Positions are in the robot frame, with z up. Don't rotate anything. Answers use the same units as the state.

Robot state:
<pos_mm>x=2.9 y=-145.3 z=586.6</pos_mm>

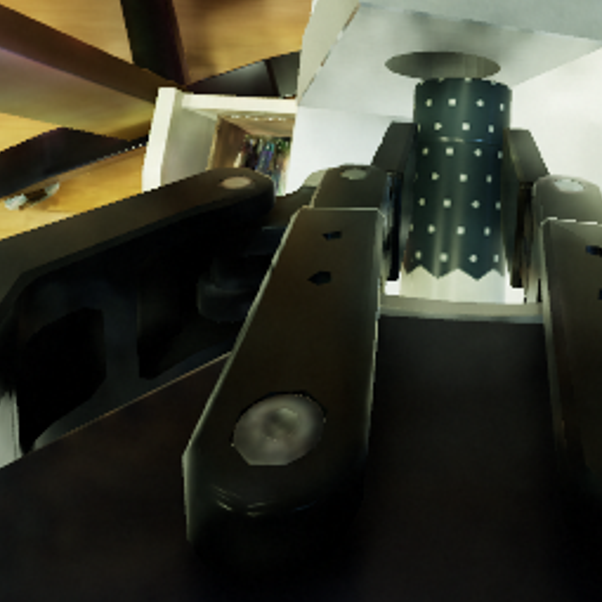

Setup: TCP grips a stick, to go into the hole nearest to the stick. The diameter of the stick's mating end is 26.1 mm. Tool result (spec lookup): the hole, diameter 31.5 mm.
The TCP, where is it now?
x=2.9 y=-145.3 z=586.6
